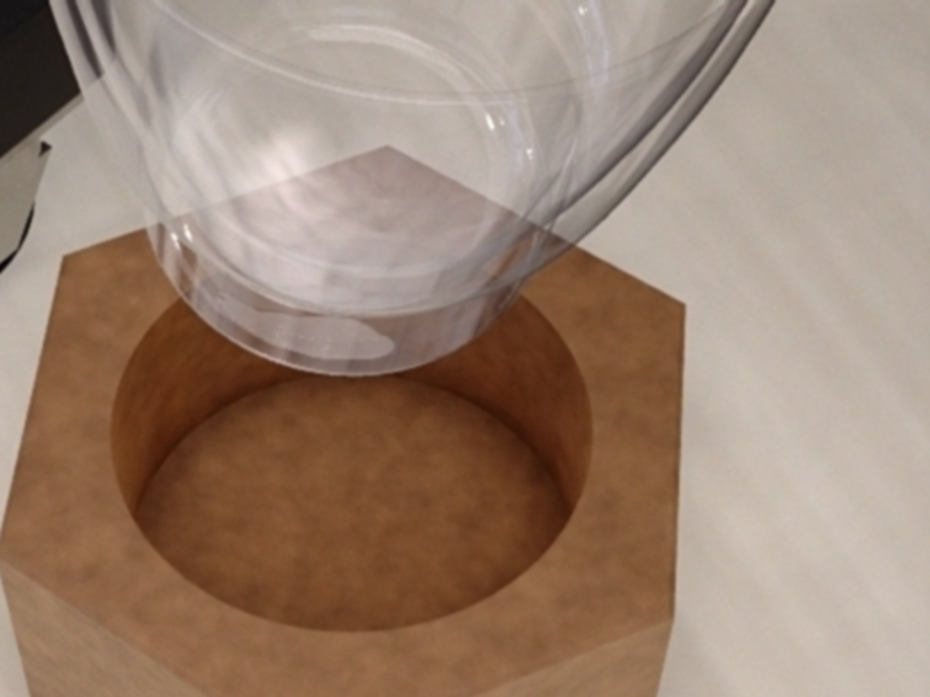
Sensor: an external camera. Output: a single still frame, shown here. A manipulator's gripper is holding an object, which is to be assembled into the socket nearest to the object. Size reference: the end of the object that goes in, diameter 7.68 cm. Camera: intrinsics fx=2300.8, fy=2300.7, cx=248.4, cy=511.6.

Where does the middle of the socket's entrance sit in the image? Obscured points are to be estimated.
[350, 423]
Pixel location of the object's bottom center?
[344, 194]
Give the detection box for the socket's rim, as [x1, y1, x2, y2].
[112, 238, 593, 631]
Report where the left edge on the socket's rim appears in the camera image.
[110, 425]
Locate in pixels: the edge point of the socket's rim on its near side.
[351, 632]
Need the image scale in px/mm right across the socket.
6.1
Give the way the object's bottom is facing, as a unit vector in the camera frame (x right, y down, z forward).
[-0.05, 0.36, 0.93]
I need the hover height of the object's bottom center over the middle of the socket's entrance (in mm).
41 mm
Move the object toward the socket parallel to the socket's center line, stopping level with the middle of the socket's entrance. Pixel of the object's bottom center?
[345, 359]
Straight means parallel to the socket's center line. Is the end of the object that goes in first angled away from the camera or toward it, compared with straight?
away
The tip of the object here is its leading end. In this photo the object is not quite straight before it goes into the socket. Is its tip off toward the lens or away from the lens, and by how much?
Away from the lens, 12°
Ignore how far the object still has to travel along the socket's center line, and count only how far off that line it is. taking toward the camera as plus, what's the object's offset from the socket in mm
-13 mm
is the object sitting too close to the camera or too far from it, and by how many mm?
too far from the camera, 13 mm
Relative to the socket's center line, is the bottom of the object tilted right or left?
Left
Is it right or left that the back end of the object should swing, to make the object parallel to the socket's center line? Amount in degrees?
Left, 5°
